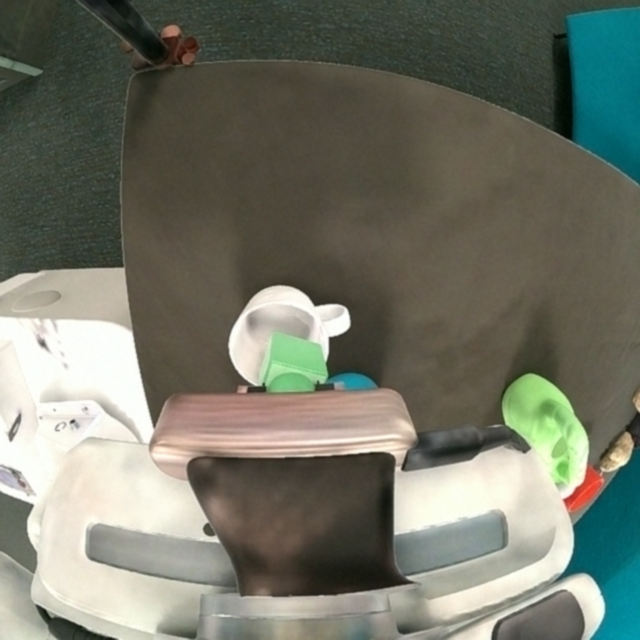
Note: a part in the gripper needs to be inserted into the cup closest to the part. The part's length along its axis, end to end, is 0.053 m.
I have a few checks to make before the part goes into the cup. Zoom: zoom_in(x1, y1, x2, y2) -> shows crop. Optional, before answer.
zoom_in(160, 250, 400, 490)
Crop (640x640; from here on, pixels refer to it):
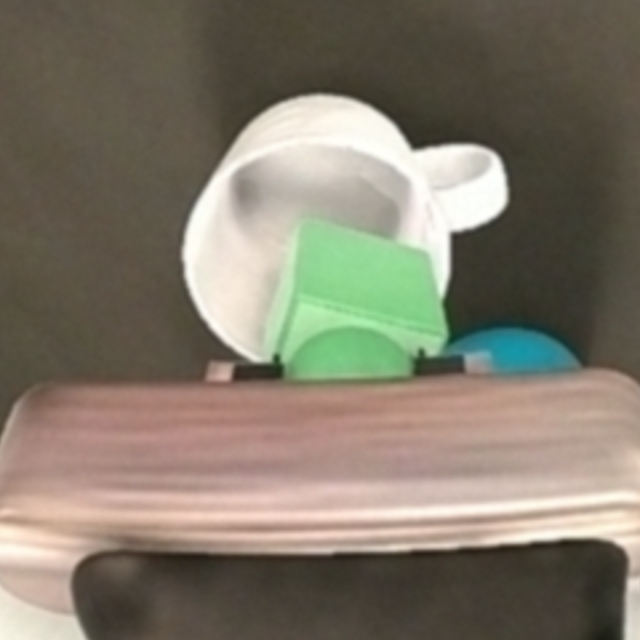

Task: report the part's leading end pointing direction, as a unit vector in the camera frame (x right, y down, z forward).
[-0.10, -0.40, 0.91]

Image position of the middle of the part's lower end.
(346, 290)

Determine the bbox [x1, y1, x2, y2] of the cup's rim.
[192, 144, 443, 370]

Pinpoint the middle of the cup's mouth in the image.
(318, 265)

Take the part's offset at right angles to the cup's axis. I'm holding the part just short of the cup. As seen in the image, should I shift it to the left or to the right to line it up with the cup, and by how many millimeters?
To the left, 6.7 mm

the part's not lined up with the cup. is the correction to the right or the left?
to the left

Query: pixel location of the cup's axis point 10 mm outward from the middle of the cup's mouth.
(317, 286)

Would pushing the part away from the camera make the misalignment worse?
Yes

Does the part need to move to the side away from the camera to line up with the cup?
No

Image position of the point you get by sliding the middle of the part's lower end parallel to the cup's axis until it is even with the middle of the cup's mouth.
(346, 288)

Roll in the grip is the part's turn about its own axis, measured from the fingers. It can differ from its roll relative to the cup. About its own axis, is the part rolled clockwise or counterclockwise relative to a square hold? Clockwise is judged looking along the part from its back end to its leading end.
clockwise

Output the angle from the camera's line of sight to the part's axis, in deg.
30 degrees

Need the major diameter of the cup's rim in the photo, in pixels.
251 px

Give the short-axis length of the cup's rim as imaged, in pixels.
225 px
